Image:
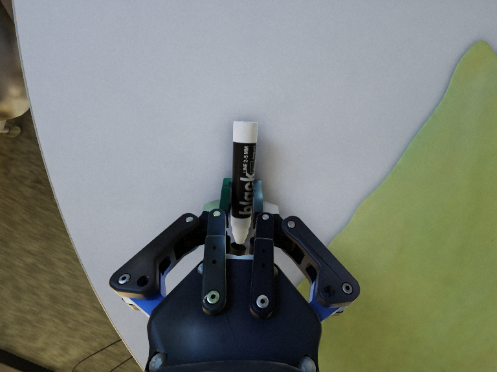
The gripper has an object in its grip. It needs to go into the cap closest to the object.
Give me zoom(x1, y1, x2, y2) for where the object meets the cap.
zoom(200, 180, 300, 280)
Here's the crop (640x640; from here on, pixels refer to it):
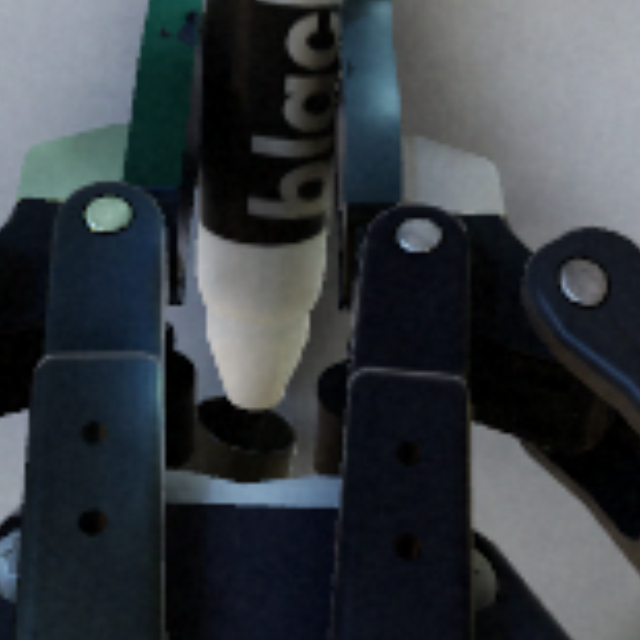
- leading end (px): (254, 394)
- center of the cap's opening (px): (245, 425)
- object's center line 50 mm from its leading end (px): (269, 71)
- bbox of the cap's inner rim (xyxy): [197, 398, 292, 453]
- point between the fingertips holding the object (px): (271, 52)
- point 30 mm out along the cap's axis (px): (306, 238)
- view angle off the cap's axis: 63°
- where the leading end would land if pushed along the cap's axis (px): (244, 424)
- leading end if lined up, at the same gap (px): (255, 394)
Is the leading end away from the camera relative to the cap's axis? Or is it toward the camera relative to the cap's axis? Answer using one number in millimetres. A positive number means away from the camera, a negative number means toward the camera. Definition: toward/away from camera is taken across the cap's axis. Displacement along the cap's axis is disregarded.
0.0
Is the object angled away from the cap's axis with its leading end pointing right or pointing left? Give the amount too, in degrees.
right, 13°
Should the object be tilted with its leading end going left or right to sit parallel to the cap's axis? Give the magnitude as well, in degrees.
left, 13°
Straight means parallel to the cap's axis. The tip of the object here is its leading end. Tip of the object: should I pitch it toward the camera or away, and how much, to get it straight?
Toward, 8°
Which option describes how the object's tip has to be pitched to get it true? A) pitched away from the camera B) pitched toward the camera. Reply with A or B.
B
